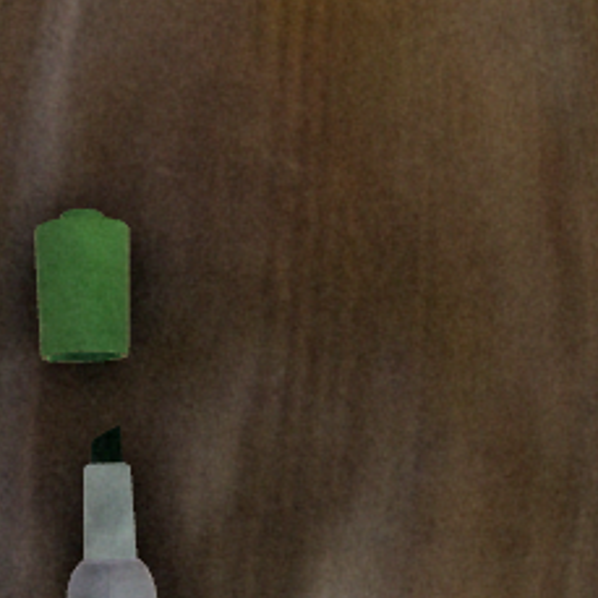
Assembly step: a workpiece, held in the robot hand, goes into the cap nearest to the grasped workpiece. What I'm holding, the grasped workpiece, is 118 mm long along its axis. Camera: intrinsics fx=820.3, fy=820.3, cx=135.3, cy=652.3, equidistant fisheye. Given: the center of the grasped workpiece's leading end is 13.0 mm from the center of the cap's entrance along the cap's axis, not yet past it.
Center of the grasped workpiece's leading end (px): [110, 426]
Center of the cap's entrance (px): [84, 356]
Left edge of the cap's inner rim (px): [46, 358]
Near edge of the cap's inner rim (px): [84, 351]
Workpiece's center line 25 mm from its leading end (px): [115, 569]
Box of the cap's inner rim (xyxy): [46, 351, 122, 361]
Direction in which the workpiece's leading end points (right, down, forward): [-0.03, -0.98, -0.20]
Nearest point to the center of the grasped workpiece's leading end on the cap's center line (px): [87, 428]
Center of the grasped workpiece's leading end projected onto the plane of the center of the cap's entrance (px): [108, 352]

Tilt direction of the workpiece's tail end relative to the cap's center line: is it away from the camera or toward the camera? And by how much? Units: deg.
Toward, 2°

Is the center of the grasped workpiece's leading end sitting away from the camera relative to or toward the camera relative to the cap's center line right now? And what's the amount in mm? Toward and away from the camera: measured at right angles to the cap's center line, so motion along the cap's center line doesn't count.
Unclear from this view: somewhere between 17.0 mm toward and 2.0 mm toward. A closer look or another angle would help.
